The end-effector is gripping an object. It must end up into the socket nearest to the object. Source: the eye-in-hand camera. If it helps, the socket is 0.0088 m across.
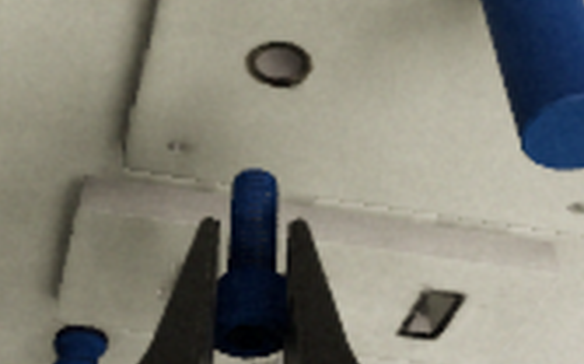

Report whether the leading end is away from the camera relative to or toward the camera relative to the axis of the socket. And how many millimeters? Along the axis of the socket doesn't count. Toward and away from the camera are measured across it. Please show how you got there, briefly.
Leading end at (255, 183), socket at (279, 65)
Gap along the axis ≈ 23.2 mm
Pushed straight in, it lands at (259, 81)
Its miss has a component of 16.9 px away from the camera
Scale that way ≈ 3.56 px/mm
Offset = 16.9 / 3.56 = 4.7 mm
Answer: 4.7 mm away
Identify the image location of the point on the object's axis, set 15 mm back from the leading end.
(252, 260)
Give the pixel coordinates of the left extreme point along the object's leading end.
(231, 183)
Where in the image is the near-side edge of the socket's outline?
(280, 48)
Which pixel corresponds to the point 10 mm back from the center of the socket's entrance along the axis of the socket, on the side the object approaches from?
(278, 106)
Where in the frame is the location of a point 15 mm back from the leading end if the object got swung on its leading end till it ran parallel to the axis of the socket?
(252, 262)
